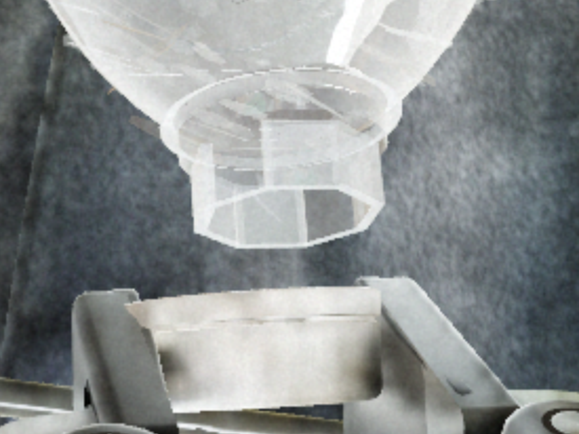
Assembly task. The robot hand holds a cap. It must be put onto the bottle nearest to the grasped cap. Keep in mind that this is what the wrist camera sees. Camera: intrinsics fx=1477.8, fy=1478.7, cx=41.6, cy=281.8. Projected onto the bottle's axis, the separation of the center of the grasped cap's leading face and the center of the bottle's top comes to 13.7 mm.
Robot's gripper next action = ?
Swing the cap's tail end 14° toward the camera, pivoting on its leading end. Move the cap 5.2 mm right and 12.8 mm away from the camera. Then push it straight on.
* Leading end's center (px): (248, 298)
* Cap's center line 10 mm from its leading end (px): (254, 388)
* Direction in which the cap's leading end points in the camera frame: [-0.06, -1.00, 0.08]
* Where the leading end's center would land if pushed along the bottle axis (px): (239, 183)
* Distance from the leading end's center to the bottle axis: 13.9 mm
